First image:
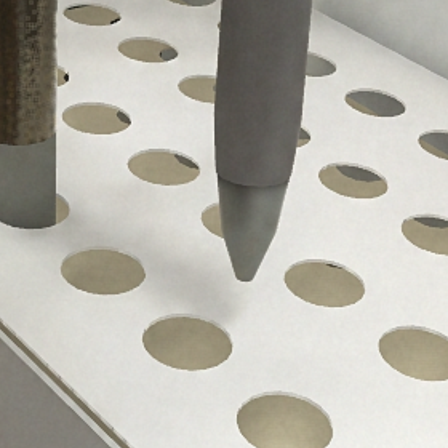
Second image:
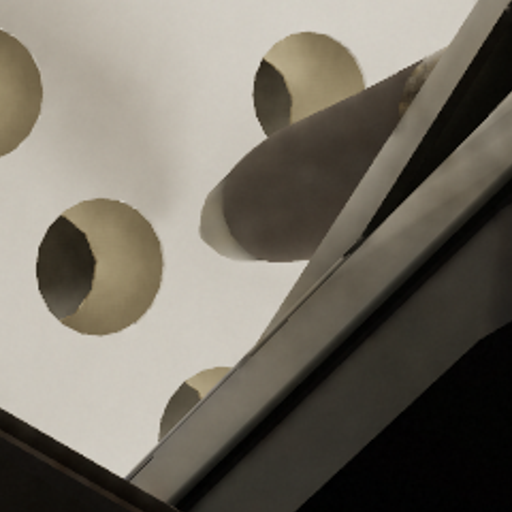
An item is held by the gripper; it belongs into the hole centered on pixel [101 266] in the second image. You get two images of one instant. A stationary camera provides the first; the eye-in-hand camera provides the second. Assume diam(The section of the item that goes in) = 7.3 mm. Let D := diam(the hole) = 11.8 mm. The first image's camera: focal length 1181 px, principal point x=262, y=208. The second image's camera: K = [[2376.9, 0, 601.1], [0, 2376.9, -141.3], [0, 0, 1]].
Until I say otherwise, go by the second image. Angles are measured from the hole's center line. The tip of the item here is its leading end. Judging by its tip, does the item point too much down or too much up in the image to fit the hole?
down
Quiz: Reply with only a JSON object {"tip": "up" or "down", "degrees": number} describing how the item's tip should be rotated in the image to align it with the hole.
{"tip": "up", "degrees": 7}
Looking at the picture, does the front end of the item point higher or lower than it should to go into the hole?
lower
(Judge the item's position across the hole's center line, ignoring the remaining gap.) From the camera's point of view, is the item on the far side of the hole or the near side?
The far side
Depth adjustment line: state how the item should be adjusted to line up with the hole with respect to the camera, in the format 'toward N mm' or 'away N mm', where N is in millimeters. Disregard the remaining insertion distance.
toward 7 mm
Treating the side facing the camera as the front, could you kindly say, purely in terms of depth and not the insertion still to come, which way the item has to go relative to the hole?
Toward the front
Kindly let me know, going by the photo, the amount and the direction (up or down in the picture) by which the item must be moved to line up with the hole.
Down, 3 mm
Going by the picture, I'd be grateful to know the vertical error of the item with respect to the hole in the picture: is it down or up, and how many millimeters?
Up, 3 mm
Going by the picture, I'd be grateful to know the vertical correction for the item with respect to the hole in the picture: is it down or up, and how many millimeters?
Down, 3 mm
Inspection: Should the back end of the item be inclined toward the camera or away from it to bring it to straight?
The back end should be inclined 3° away from the camera.
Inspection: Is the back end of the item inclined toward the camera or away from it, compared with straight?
The back end is inclined 3° toward the camera.
